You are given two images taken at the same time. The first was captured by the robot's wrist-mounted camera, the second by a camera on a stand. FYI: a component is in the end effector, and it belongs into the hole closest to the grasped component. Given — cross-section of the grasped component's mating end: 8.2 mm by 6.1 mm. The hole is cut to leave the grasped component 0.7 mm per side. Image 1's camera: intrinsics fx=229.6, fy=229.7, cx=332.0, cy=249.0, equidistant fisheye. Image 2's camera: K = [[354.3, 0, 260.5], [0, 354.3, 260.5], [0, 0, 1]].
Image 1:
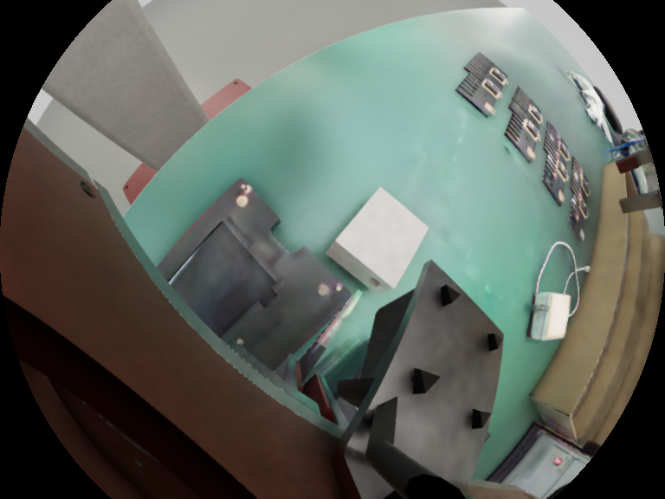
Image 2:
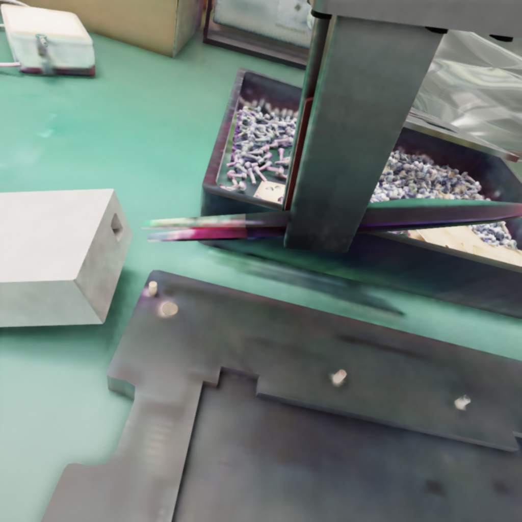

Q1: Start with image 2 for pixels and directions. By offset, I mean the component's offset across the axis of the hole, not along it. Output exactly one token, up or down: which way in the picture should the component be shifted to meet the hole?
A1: up
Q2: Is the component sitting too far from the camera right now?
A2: No
